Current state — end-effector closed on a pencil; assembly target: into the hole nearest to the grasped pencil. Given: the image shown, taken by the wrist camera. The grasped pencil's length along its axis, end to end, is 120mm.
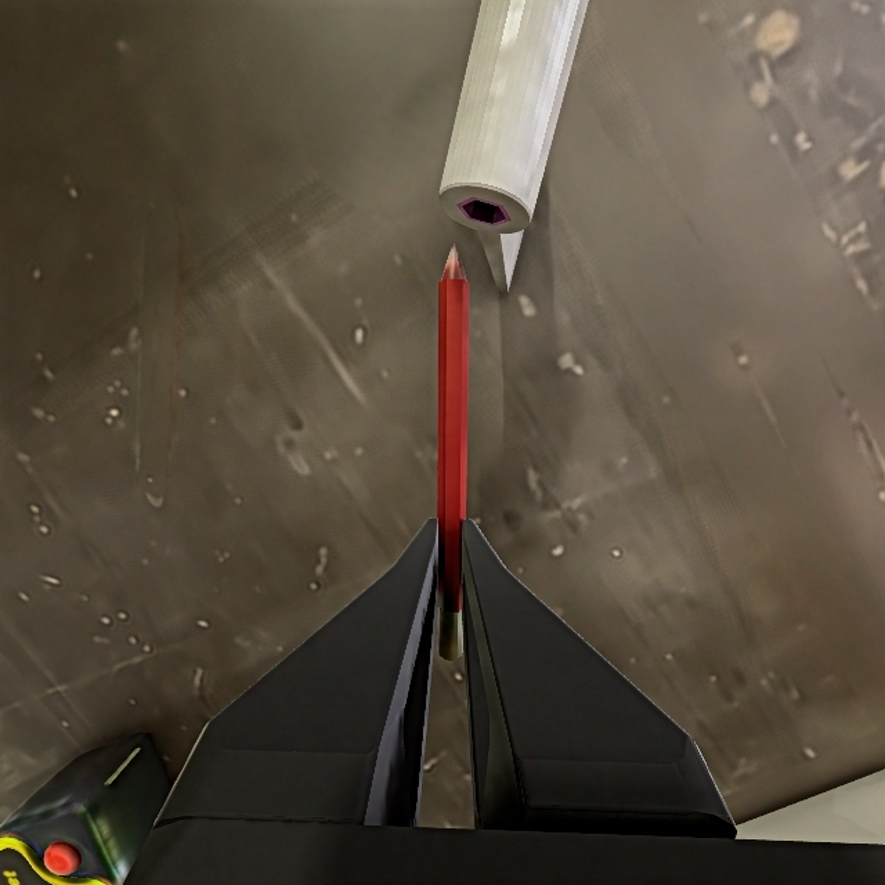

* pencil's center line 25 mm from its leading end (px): x=453, y=339
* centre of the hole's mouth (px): x=484, y=212
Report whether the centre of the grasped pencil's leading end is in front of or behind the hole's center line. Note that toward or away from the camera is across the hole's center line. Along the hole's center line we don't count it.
behind
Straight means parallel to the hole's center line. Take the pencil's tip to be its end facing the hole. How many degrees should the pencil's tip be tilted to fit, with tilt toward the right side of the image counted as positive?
13°
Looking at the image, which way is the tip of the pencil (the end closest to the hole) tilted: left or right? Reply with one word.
left
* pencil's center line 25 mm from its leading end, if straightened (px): x=432, y=337
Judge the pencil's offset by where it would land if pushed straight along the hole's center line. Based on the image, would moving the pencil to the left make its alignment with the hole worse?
Yes
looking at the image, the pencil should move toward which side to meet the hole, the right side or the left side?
the right side
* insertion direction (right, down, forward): [0.24, -0.96, -0.16]
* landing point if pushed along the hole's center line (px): x=456, y=233
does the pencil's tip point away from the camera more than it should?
yes
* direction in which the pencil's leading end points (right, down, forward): [0.01, -0.99, -0.13]
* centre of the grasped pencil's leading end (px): x=454, y=243
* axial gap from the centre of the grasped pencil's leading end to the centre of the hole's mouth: 3 mm
